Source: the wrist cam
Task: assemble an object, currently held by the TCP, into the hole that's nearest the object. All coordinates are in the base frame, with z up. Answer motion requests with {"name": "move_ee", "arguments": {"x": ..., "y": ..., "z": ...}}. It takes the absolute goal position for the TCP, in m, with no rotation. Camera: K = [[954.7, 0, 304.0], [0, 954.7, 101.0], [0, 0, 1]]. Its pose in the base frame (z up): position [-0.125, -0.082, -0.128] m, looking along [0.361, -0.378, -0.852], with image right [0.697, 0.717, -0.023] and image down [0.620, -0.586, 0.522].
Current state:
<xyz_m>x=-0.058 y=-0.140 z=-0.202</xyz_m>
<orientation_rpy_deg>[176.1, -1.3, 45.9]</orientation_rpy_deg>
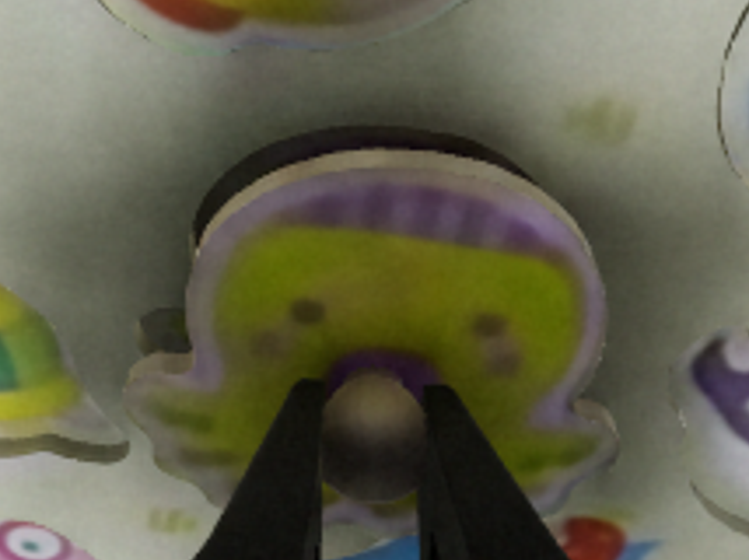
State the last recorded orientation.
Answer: [176.1, -1.3, 45.9]

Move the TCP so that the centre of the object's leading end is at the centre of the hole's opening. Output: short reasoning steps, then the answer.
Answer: Now at x=-0.058 y=-0.140 z=-0.202
Move by x=0.003 y=-0.004 z=-0.013
x: -0.058 + 0.003 = -0.055
y: -0.140 - 0.004 = -0.144
z: -0.202 - 0.013 = -0.215
Final answer: {"name": "move_ee", "arguments": {"x": -0.055, "y": -0.144, "z": -0.215}}
